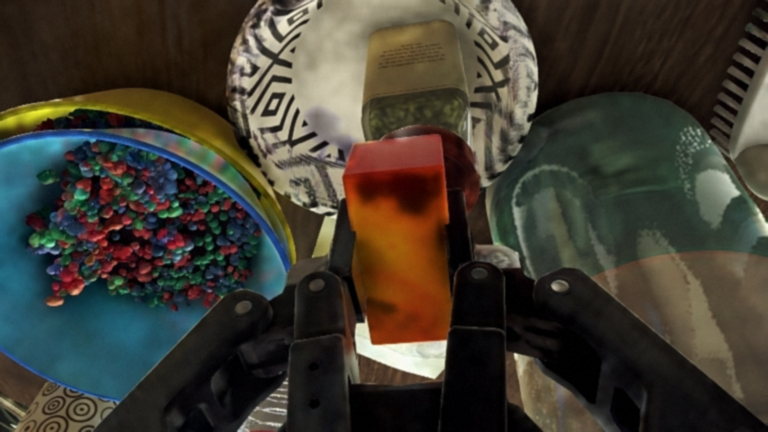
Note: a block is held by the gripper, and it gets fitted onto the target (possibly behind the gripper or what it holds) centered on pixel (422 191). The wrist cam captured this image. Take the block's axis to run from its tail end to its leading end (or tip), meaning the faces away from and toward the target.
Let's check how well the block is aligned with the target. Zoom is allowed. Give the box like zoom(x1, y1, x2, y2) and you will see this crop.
zoom(210, 40, 530, 360)
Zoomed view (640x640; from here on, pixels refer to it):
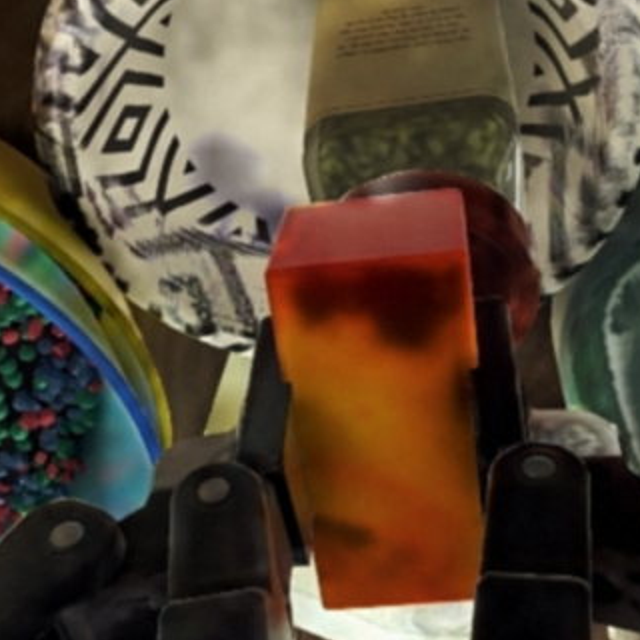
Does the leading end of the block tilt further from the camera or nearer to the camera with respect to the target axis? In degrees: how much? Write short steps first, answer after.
Leading end at [393, 360]
20 mm back along its center line: [390, 417]
If it were straight, that would be at [393, 445]
The difference has a component of 24.5 px nearer to the camera
At about 4.46 px/mm, that's 24.5 / 4.46 = 5.5 mm
Its tail end leans asin(5.5 / 20) = 16° that way, so its leading end points further from the camera
Final answer: further, 16°
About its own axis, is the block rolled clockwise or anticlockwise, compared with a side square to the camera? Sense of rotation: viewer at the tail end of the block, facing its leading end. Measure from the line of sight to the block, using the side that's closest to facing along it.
anticlockwise
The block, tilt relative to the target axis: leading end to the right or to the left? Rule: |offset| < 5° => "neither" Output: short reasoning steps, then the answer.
Leading end at [393, 360]
20 mm back along its center line: [390, 417]
If it were straight, that would be at [393, 445]
The difference has a component of 2.3 px to the left
At about 6.4 px/mm, that's 2.3 / 6.4 = 0.4 mm
Its tail end leans asin(0.4 / 20) = 1° that way, so its leading end points to the right
Final answer: neither
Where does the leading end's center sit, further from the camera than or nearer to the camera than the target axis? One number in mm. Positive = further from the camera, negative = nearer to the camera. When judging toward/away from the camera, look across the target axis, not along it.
-6.8
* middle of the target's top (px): [424, 303]
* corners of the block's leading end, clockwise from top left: [284, 204], [461, 185], [489, 499], [334, 511]
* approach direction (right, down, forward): [0.02, -0.67, 0.74]
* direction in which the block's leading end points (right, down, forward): [0.06, -0.44, 0.90]
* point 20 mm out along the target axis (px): [427, 375]
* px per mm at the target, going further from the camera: 4.1
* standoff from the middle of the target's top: 23.4 mm
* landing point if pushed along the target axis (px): [392, 275]
